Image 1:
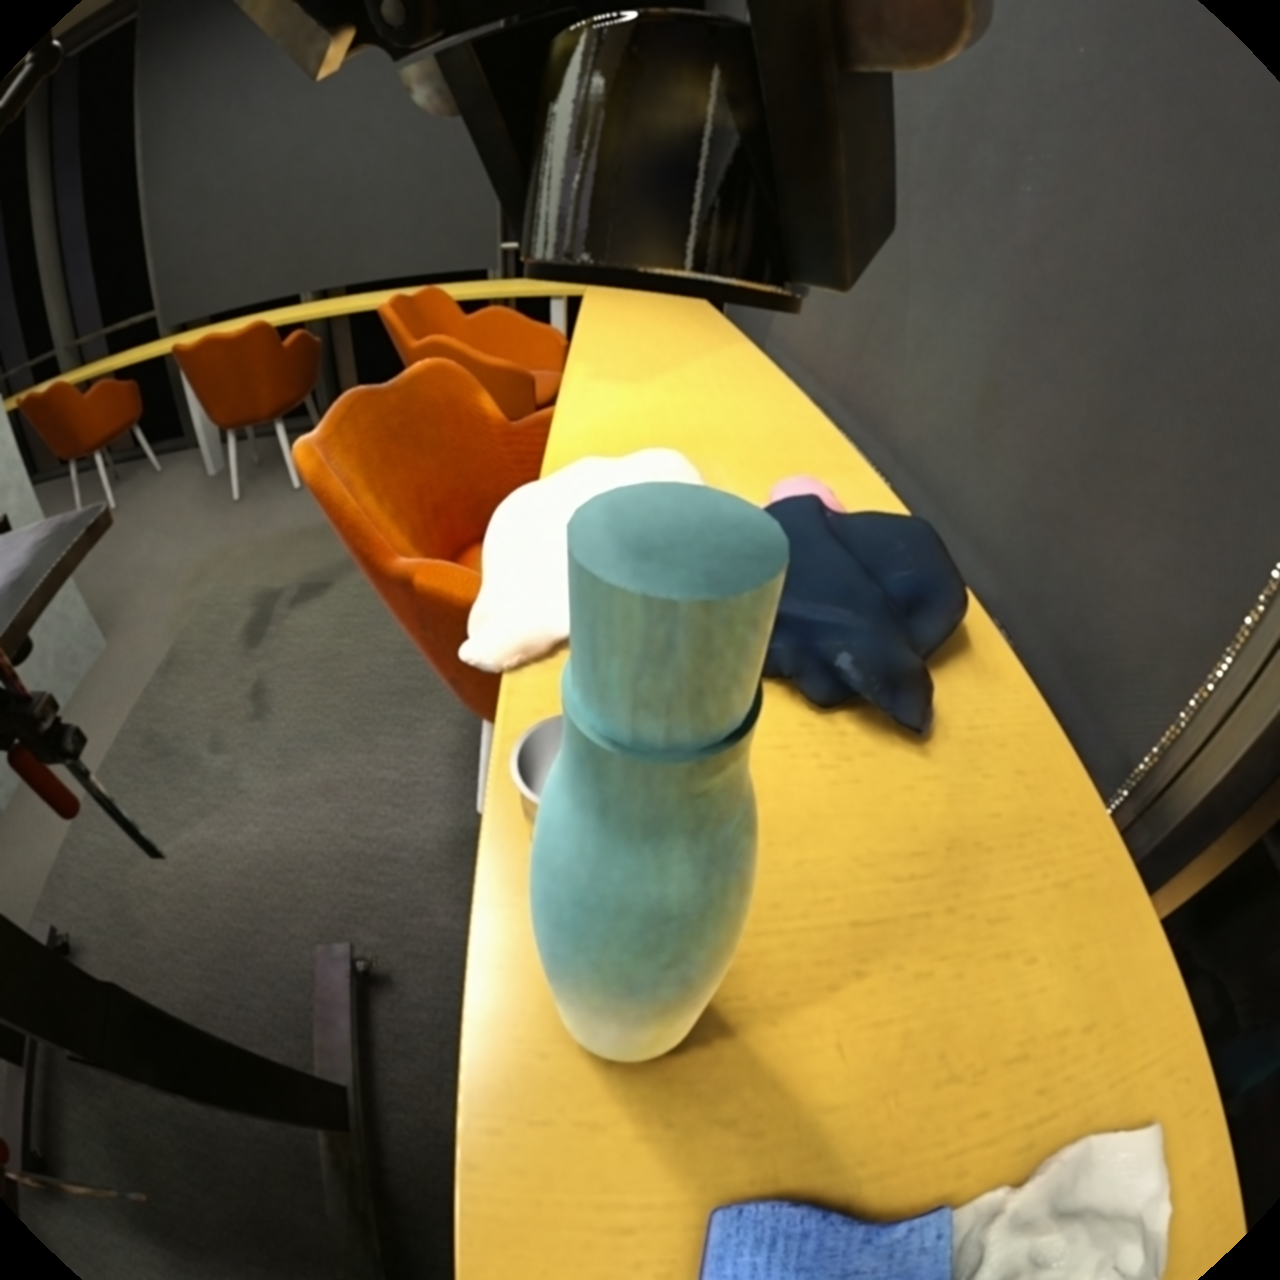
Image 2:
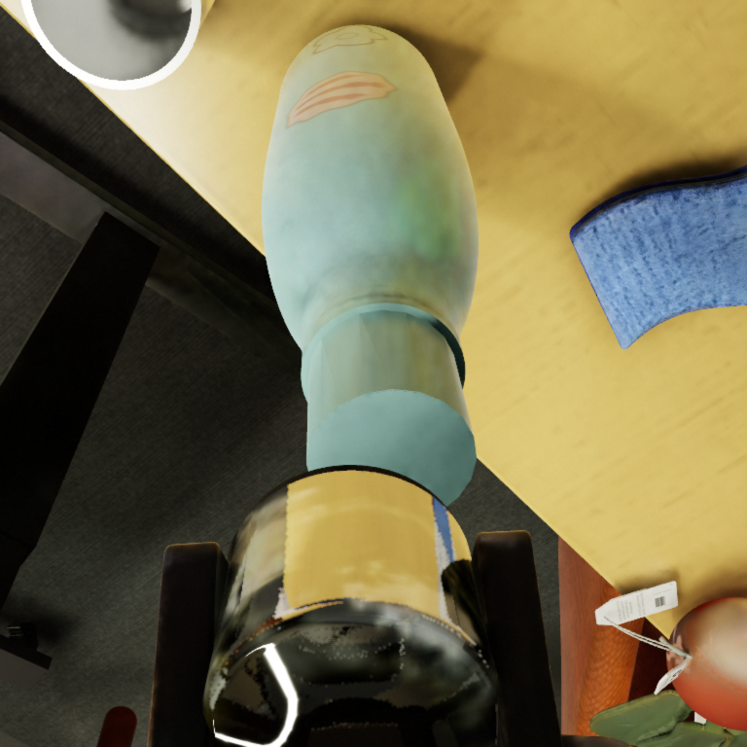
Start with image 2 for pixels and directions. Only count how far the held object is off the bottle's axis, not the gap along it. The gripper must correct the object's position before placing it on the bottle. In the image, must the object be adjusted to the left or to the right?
To the right
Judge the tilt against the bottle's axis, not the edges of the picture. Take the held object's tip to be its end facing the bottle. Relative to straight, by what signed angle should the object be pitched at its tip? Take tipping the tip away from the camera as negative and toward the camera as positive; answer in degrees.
+6°
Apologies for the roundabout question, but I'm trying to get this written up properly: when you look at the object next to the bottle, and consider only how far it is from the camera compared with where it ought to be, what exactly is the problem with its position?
It's too close to the camera
